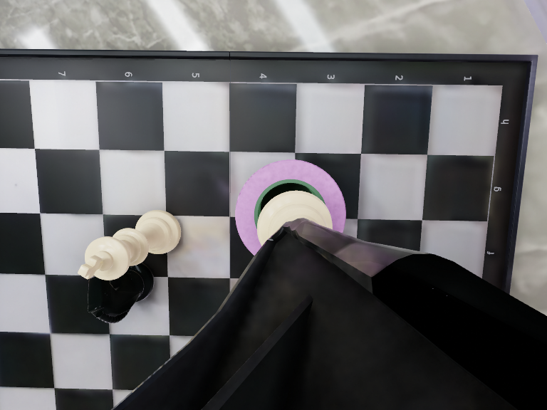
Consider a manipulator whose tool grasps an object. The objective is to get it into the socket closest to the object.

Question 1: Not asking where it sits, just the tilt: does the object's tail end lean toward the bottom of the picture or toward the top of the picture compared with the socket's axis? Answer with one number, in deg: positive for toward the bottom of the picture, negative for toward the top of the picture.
+6

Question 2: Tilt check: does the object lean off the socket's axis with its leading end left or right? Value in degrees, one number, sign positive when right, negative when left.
-6
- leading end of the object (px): [293, 226]
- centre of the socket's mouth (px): [290, 215]
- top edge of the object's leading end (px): [294, 189]
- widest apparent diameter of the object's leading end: 73 px
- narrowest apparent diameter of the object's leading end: 69 px
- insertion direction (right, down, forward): [0.01, -0.12, 0.99]
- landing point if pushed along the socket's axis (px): [291, 216]
